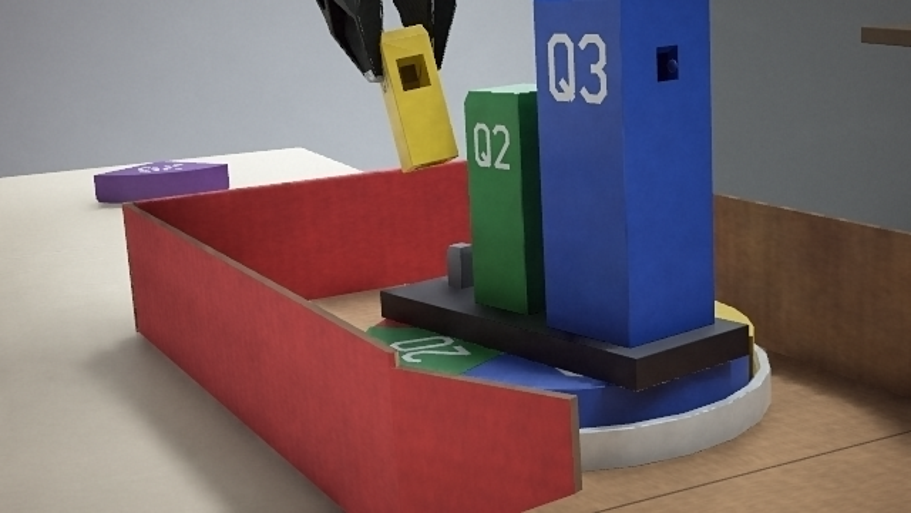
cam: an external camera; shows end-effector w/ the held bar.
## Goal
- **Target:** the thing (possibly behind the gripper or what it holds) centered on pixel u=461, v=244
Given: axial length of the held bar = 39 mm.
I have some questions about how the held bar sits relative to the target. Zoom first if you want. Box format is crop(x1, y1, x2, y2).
crop(310, 70, 580, 340)
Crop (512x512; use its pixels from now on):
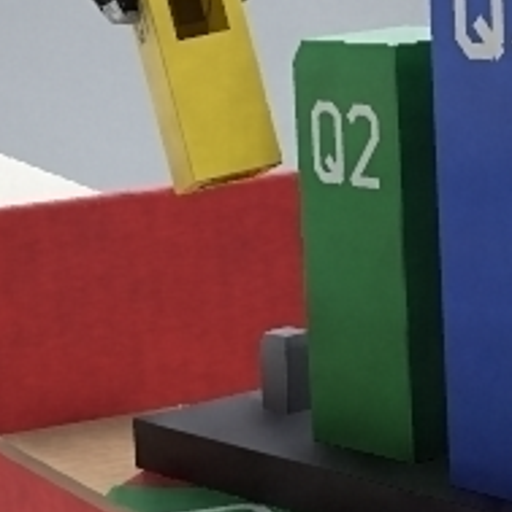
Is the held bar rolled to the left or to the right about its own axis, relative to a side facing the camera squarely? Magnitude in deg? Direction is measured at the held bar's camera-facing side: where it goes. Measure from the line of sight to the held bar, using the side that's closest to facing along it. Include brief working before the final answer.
Across its lower end, its midline runs from (185, 189) to (273, 169)
Square to the camera, that would run from (184, 191) to (274, 168)
So it's rolled about 14° to the right
So: Right, 14 deg
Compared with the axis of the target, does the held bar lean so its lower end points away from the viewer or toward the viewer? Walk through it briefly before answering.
If it were straight, the held bar would be seen about 82° from end-on
It's seen about 95° from end-on
Its top leans 95 - 82 = 13° away from the viewer, so its lower end points toward the viewer
So: Toward
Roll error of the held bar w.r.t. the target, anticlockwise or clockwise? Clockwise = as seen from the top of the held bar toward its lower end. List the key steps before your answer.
Across its lower end, its midline runs from (185, 189) to (273, 169)
Matched to the target, that would run from (191, 186) to (266, 172)
So it's rolled about 22° clockwise
So: Clockwise
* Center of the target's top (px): (286, 331)
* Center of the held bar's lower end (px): (229, 179)
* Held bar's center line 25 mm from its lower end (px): (188, 18)
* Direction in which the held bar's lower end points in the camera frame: [0.25, 0.97, -0.01]
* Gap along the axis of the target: 23.8 mm
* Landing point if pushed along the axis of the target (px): (238, 334)
